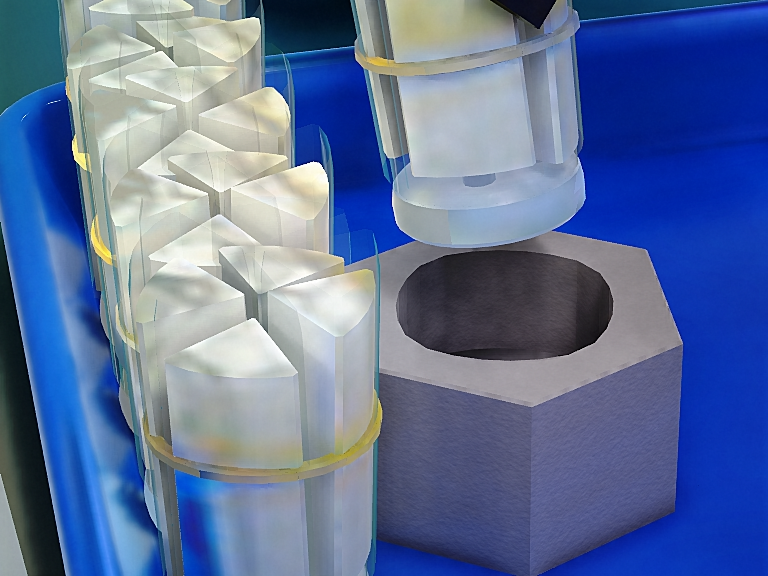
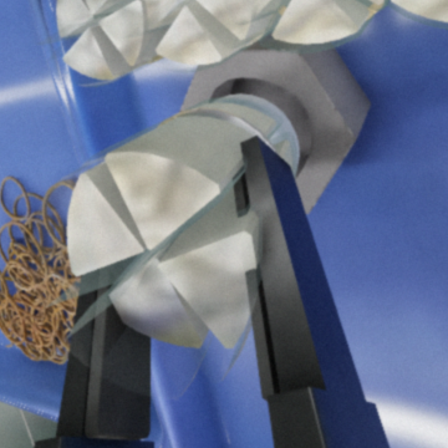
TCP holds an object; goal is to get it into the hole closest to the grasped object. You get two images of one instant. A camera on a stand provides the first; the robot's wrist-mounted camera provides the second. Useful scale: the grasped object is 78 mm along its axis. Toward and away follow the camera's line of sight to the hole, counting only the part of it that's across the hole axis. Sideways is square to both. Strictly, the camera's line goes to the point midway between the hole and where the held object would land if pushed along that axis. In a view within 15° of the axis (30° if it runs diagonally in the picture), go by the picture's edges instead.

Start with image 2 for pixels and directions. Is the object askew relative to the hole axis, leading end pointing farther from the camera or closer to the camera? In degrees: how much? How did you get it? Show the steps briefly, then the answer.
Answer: If it were straight, the object would be seen about 33° from end-on
It's seen about 23° from end-on
Its rear end leans 33 - 23 = 10° closer to the camera, so its leading end points farther from the camera
Answer: farther, 10°
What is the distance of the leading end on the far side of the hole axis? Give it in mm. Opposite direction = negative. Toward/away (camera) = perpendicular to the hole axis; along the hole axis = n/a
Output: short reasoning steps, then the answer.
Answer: Image 2: leading end at (244, 146), hole at (255, 132)
Image 1: leading end at (491, 212), hole at (504, 303)
Let g be the gap along the axis, d the offset away from image 2's camera, and s the offset to the right in image 2
s ≈ 0.9 mm
In image 2 it looks 5.9 mm out along the axis: 0.51 g + 0.86 d = 5.9
In image 1 it looks 17.2 mm out along the axis: 0.86 g - 0.3 d + 0.41 s = 17.2
Solving: g = 18.2 mm, d = -3.9 mm
Answer: -3.9
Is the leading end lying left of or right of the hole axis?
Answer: right
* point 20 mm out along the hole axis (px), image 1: (505, 212)
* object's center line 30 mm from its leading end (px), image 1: (470, 63)
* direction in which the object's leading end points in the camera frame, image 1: [0.15, 0.91, 0.38]
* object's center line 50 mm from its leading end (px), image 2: (189, 212)
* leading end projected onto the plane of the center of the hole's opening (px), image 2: (263, 127)
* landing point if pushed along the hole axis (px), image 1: (491, 295)
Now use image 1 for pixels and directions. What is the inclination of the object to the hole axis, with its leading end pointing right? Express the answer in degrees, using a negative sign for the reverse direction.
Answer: 8
